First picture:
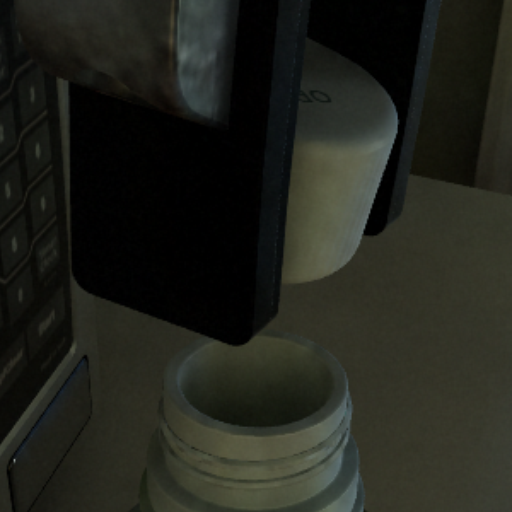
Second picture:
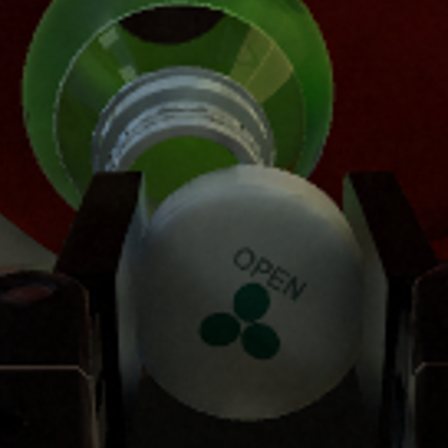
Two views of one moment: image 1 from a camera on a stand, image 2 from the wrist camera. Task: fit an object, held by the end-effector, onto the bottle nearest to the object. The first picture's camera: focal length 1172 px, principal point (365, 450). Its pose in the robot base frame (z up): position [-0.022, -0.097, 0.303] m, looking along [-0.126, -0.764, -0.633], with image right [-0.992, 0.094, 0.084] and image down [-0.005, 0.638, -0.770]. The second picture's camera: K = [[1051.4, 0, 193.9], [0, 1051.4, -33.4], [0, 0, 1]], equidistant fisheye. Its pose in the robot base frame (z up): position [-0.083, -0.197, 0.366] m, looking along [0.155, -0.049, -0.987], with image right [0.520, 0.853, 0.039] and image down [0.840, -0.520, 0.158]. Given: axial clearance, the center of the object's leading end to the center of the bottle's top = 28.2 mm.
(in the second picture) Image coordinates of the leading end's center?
(247, 273)
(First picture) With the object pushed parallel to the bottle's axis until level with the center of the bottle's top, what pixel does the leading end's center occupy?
(229, 406)
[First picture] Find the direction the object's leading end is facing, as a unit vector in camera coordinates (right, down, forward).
[-0.30, 0.73, 0.62]
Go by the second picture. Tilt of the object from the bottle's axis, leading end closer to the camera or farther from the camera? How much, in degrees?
Farther, 12°
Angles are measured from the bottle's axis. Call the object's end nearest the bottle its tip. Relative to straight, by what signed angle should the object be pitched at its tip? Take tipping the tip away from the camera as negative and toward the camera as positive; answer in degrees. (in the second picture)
+12°
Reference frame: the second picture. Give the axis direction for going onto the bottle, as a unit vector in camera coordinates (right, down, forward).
[-0.04, -0.16, 0.99]
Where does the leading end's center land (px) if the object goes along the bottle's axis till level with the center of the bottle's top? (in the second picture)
(232, 196)
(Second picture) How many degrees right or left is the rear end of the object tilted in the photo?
3° left.
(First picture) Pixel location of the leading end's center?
(231, 212)
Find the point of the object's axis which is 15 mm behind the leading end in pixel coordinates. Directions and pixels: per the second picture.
(248, 303)
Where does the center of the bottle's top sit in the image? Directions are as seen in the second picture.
(186, 198)
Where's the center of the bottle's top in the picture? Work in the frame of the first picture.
(256, 378)
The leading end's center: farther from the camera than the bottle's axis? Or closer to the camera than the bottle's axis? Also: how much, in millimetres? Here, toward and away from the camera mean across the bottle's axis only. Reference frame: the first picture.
Closer, 6.3 mm
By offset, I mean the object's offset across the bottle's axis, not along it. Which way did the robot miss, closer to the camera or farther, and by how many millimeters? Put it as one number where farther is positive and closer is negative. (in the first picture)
-6.3 mm
